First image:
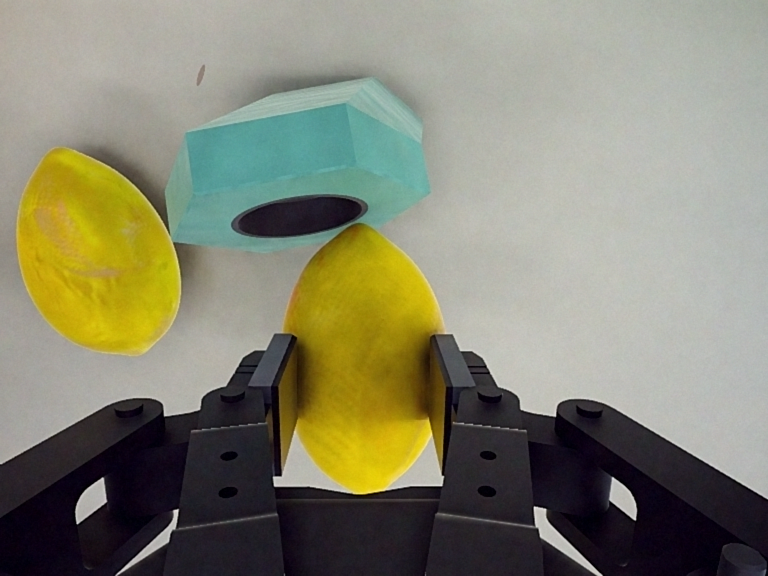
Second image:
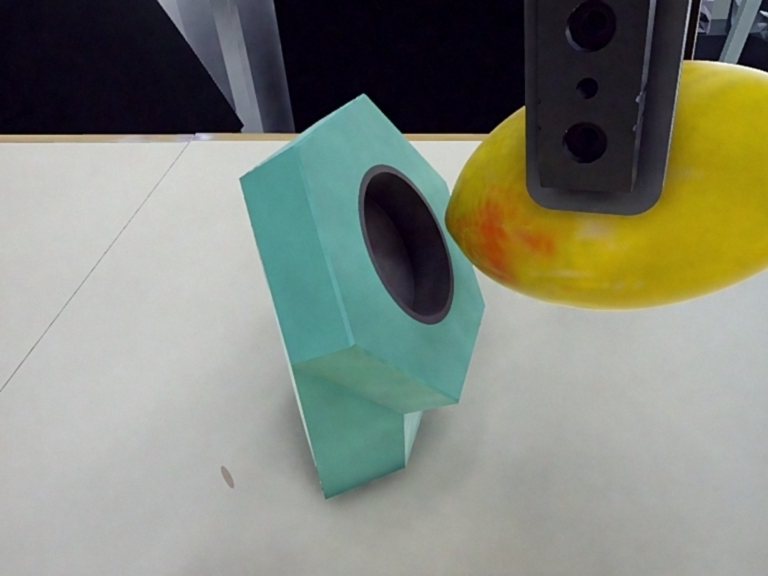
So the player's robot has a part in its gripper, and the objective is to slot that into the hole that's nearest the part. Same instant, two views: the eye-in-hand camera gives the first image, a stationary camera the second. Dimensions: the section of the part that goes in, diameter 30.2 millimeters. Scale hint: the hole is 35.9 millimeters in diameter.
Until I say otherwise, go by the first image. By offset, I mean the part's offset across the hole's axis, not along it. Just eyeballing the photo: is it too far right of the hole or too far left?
It's too far right.

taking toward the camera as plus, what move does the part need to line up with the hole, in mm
+3 mm

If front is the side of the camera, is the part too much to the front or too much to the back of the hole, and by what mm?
Too much to the back, 3 mm.

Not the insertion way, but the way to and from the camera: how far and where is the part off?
3 mm too far from the camera

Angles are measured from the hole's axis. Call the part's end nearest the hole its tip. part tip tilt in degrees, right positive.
8

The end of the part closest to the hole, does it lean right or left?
It leans right.

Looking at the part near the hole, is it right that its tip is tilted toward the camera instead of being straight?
Yes
